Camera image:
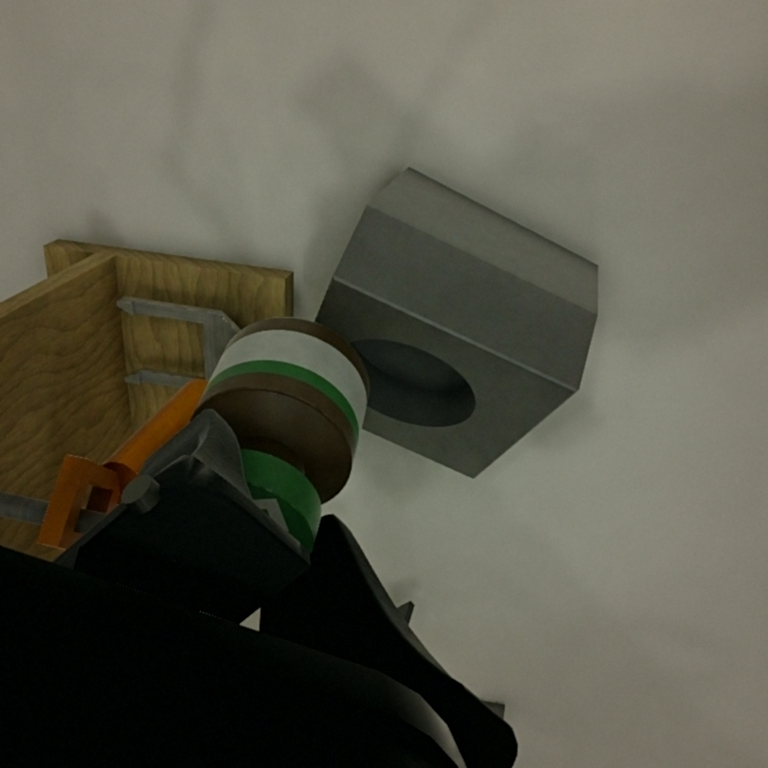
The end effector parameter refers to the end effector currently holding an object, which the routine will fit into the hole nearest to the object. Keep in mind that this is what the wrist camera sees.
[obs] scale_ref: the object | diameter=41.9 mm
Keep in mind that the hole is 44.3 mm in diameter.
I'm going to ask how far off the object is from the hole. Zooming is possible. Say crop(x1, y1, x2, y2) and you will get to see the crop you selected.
crop(120, 60, 590, 530)
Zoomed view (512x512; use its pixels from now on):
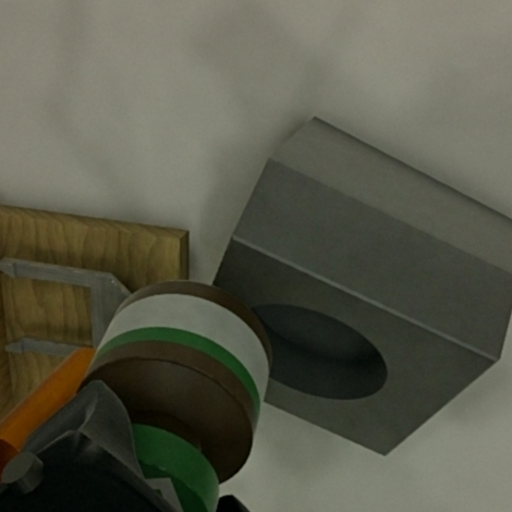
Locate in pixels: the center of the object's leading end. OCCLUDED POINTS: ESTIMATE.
(192, 344)
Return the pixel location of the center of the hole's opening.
(308, 354)
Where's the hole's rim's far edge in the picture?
(290, 387)
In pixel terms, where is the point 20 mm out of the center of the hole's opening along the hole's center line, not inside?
(284, 416)
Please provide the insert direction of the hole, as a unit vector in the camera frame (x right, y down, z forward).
[0.32, -0.81, 0.49]
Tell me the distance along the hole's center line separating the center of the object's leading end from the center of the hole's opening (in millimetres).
14 mm
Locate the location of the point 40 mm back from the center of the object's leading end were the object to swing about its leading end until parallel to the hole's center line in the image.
(128, 482)
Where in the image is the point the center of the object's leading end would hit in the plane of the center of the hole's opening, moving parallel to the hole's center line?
(212, 302)
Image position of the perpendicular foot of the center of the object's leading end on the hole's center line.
(291, 398)
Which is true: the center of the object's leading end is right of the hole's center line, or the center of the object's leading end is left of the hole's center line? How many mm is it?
Left, 29 mm
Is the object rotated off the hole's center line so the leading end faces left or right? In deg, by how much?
Left, 5 degrees
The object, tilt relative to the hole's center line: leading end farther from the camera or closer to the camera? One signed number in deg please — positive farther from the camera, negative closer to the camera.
23
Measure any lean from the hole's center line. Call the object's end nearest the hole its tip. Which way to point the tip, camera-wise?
Toward the camera.
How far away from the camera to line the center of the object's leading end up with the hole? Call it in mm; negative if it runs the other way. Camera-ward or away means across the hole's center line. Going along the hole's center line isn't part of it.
6
